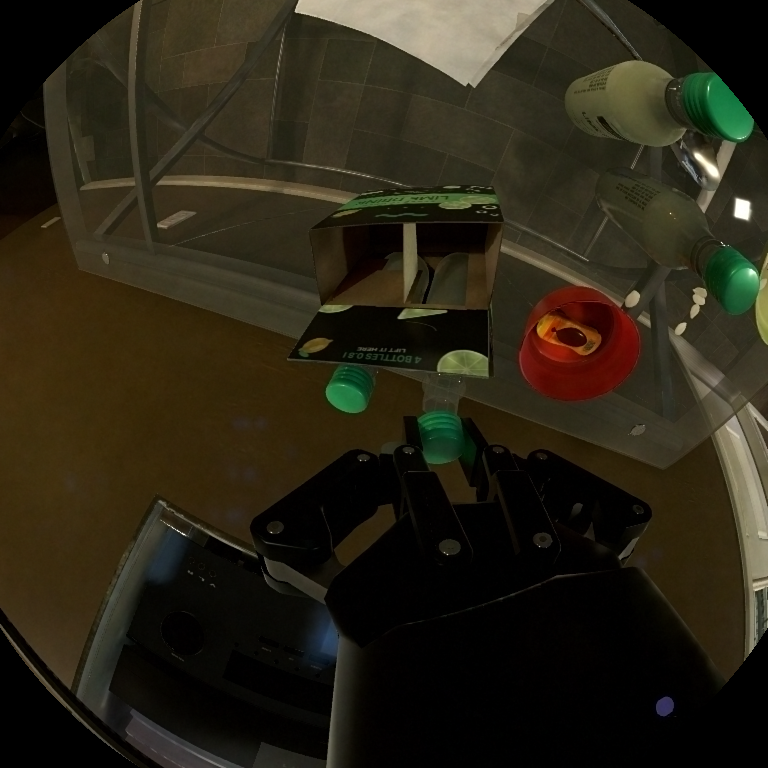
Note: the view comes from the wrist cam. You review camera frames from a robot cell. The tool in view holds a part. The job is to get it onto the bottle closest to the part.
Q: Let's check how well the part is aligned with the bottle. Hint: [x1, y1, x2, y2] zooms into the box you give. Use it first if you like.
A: [400, 370, 500, 470]
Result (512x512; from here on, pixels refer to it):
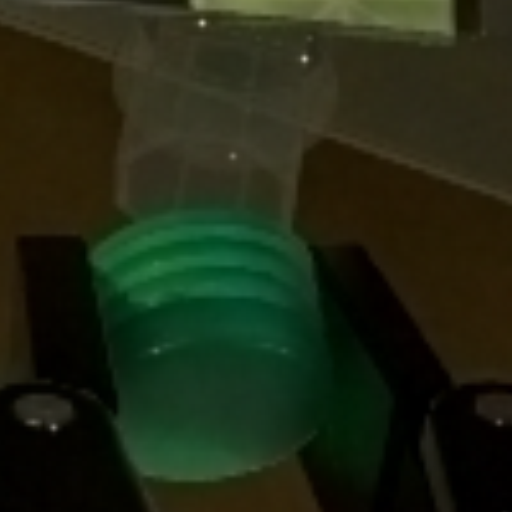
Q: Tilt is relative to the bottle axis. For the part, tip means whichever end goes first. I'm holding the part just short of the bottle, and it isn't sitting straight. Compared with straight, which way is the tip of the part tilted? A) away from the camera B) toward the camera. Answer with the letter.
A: A
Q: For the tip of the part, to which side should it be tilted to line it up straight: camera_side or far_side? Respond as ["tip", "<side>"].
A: ["tip", "camera_side"]
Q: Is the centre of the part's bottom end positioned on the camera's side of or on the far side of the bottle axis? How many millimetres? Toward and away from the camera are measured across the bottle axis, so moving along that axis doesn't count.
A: 5 mm to the far side
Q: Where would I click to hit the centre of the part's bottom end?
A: (193, 284)
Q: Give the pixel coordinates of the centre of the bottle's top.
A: (204, 194)
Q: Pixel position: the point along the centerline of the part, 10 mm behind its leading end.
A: (203, 361)
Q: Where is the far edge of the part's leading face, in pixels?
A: (180, 358)
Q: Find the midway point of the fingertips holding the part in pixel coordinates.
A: (186, 318)
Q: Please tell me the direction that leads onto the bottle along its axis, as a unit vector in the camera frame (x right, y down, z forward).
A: [0.26, -0.71, 0.65]
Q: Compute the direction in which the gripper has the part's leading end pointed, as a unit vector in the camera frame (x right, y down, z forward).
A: [0.01, -0.69, 0.73]
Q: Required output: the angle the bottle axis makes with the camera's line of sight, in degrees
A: 51
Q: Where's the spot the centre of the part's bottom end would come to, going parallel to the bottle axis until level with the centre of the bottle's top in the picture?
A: (205, 221)
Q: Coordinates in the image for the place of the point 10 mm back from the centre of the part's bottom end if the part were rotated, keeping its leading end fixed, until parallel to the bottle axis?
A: (177, 363)
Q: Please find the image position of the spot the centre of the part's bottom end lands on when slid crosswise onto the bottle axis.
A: (192, 258)
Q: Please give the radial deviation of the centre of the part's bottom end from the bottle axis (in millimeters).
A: 5
